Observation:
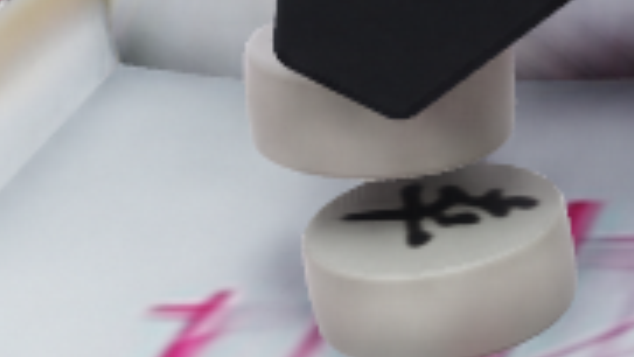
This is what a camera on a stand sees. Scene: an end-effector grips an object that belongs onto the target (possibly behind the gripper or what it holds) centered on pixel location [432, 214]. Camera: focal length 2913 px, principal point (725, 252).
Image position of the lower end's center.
(383, 136)
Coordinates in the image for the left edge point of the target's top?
(299, 237)
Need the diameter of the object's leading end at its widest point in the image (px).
263 px
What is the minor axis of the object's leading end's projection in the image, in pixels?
89 px
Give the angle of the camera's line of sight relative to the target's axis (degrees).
66 degrees
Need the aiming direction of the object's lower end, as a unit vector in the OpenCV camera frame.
[0.01, 0.92, 0.38]
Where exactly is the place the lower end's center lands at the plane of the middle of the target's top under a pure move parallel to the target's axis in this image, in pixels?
(393, 189)
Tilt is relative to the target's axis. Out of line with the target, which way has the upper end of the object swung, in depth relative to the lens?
Away from the lens
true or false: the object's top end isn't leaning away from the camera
false
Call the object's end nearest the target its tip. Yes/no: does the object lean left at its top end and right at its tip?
no
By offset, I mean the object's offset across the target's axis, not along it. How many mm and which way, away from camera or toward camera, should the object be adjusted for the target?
7.8 mm toward the camera.
